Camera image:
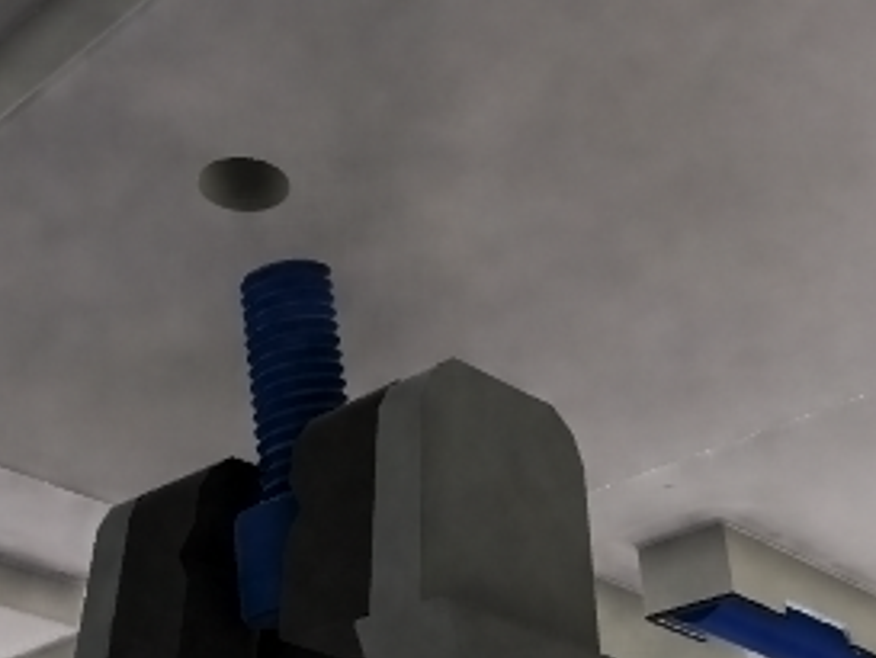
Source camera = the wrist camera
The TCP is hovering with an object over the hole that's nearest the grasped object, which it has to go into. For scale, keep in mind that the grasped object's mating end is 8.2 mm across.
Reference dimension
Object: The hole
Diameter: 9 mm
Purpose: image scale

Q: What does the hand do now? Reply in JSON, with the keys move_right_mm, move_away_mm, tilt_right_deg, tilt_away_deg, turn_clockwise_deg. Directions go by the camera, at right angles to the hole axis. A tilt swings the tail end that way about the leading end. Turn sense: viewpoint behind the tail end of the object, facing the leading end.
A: {"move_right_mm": -4.6, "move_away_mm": 4.4, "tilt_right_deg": -10, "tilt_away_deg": -10, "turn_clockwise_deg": 0}
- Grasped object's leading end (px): (285, 275)
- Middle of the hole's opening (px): (243, 186)
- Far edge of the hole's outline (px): (241, 212)
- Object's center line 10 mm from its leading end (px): (298, 385)
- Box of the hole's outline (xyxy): [197, 159, 289, 212]
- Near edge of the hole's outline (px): (245, 159)
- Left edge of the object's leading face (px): (238, 280)
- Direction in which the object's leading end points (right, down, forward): [-0.15, -0.84, 0.52]
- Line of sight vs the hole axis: 55 deg
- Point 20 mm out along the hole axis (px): (224, 374)
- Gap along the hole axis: 12 mm
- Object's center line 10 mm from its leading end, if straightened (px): (278, 378)
